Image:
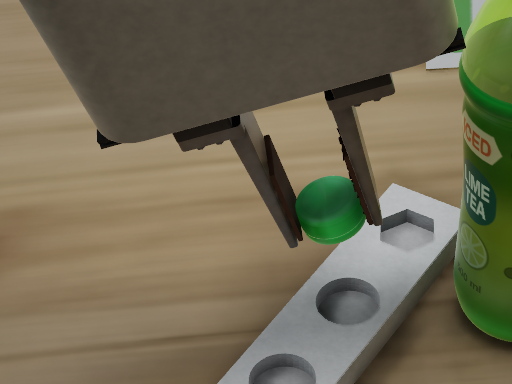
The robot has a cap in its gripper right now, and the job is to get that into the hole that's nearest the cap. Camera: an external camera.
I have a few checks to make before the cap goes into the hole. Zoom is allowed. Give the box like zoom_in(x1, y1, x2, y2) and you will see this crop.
zoom_in(220, 150, 430, 360)
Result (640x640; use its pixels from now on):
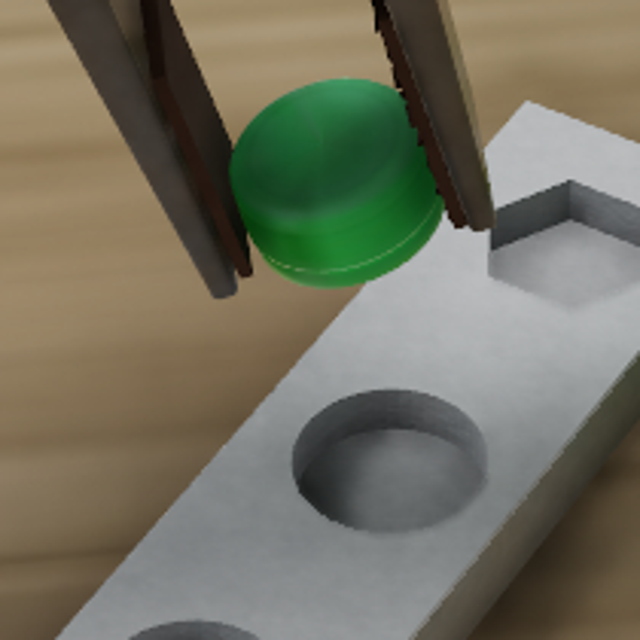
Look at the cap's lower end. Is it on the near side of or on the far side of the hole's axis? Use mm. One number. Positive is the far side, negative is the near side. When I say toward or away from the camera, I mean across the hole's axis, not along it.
2.2
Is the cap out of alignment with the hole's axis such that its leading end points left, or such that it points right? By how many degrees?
right, 14 degrees
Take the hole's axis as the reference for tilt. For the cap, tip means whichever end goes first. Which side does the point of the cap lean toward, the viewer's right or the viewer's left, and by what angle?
The viewer's right, 14°
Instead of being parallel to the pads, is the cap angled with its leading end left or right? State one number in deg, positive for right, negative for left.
1
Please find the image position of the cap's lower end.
[350, 215]
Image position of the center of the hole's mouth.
[389, 459]
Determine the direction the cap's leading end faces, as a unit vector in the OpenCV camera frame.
[0.31, 0.69, 0.66]
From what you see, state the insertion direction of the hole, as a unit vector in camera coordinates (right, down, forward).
[0.08, 0.74, 0.67]
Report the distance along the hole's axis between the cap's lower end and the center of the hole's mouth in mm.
50.7 mm
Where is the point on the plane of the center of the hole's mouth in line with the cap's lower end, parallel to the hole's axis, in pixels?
[362, 450]
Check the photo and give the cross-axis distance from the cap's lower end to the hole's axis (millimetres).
4.7 mm
